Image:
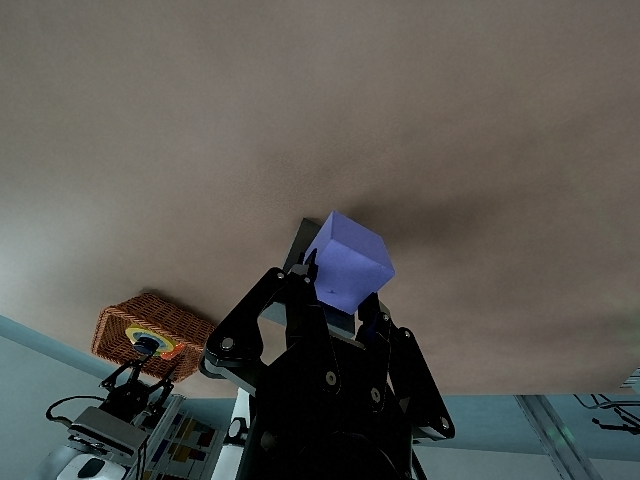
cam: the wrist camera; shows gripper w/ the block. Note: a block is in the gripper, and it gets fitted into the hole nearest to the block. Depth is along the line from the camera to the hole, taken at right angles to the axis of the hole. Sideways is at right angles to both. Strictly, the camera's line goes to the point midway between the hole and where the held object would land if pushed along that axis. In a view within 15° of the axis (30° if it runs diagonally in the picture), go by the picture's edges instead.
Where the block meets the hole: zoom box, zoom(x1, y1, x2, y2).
zoom(230, 220, 390, 380)
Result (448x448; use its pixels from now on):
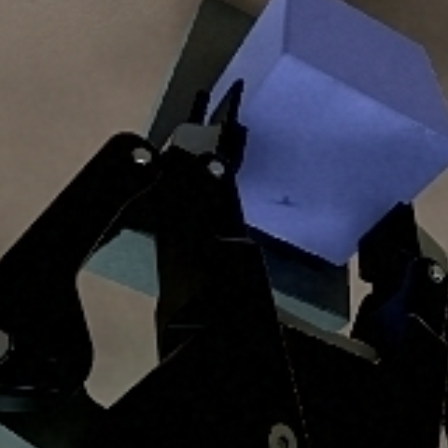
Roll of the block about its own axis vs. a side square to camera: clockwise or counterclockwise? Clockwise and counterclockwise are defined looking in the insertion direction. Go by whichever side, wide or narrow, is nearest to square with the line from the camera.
counterclockwise
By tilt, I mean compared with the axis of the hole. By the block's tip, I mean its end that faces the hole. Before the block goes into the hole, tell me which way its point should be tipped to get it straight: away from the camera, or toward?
Away
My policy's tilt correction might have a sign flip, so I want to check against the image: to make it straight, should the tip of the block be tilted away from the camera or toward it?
The tip should be tilted away from the camera.
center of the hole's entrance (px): (254, 172)
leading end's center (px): (269, 171)
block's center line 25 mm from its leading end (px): (305, 127)
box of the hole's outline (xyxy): [160, 88, 324, 273]
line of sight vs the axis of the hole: 47 degrees
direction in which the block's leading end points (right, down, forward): [-0.49, 0.73, 0.48]
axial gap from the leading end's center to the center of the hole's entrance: 4 mm
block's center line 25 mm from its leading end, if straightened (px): (304, 130)
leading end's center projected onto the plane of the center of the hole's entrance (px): (264, 177)
